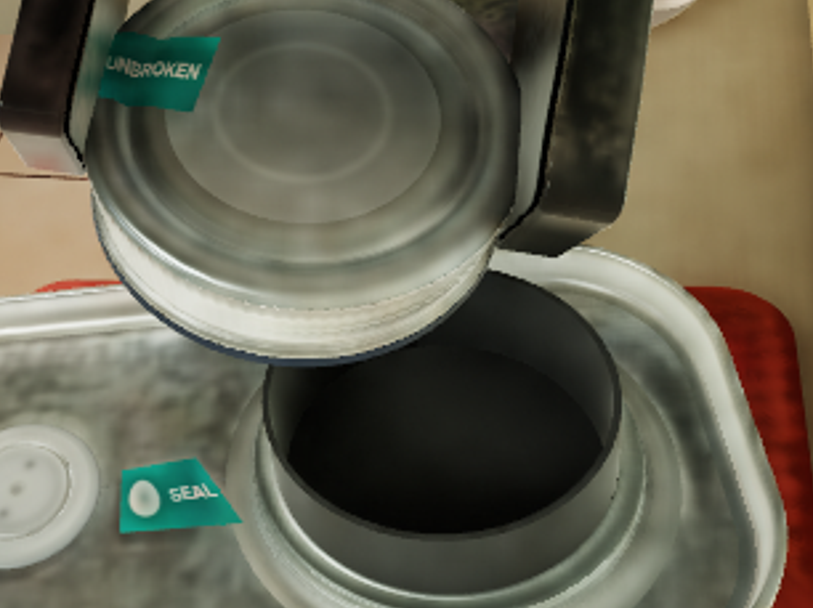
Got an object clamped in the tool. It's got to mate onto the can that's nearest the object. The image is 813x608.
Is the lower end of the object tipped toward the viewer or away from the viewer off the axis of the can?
away
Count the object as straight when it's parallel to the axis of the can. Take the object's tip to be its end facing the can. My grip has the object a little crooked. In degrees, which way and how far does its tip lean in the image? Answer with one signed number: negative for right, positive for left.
10°
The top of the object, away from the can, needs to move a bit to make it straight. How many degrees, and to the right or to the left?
10° to the left
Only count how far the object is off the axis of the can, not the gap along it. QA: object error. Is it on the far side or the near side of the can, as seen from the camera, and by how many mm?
Far side, 11 mm
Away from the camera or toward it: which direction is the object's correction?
Toward the camera.
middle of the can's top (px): (433, 389)
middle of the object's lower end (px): (292, 185)
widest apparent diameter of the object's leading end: 411 px
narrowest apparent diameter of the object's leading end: 331 px
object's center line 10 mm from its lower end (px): (298, 128)
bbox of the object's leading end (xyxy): [91, 33, 500, 367]
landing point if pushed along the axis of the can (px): (318, 327)
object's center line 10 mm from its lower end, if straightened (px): (278, 114)
